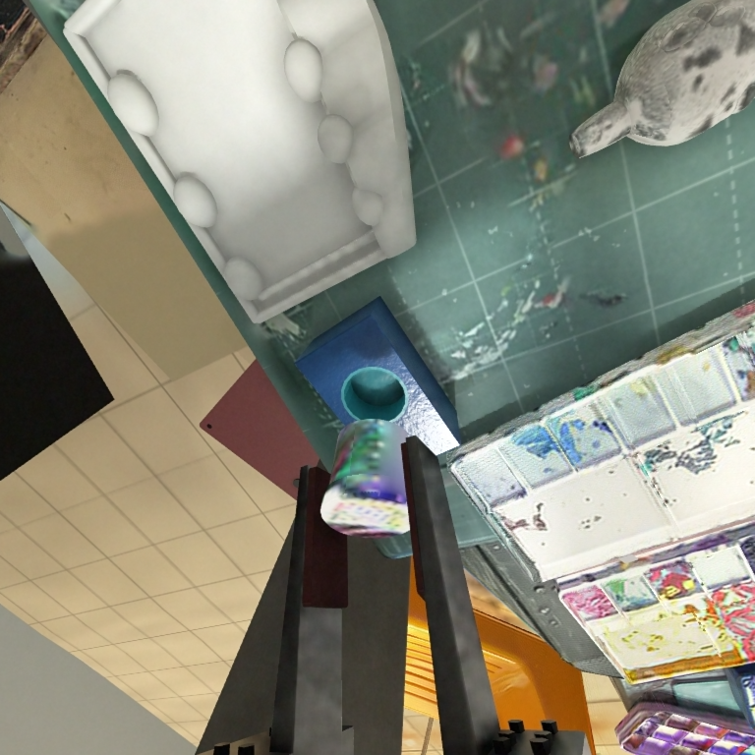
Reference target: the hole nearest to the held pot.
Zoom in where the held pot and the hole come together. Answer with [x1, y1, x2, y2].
[260, 290, 540, 570]
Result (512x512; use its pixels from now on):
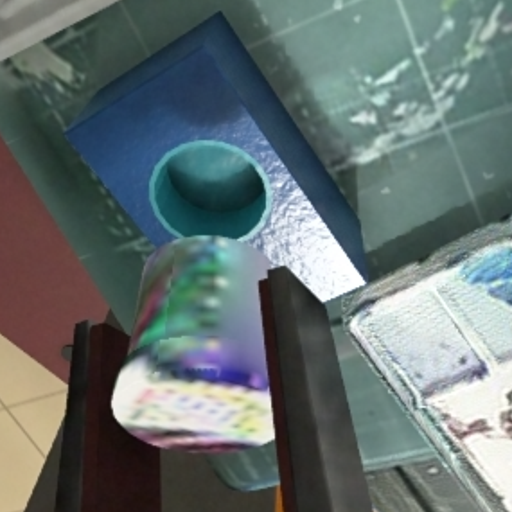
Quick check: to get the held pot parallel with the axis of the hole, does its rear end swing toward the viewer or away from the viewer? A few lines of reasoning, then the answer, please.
If it were straight, the held pot would be seen about 38° from end-on
It's seen about 54° from end-on
Its rear end leans 54 - 38 = 16° away from the viewer, so its leading end points toward the viewer
Answer: toward
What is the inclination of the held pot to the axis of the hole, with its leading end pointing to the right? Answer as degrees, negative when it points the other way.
-9
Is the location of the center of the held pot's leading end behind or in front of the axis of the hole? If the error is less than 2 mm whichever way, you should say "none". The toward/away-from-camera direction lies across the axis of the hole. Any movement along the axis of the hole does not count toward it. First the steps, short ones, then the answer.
Leading end at (208, 277), hole at (209, 196)
Gap along the axis ≈ 44.4 mm
Pushed straight in, it lands at (230, 179)
Its miss has a component of 21.7 px toward the viewer
Scale that way ≈ 3.14 px/mm
Offset = 21.7 / 3.14 = 6.9 mm
Answer: in front
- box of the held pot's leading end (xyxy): [143, 235, 273, 313]
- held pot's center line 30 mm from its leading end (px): (202, 413)
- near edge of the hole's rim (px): (222, 146)
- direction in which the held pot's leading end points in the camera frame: [0.03, -0.70, 0.72]
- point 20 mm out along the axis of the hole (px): (199, 235)
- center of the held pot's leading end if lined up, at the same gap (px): (182, 296)
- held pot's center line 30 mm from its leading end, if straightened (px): (184, 381)
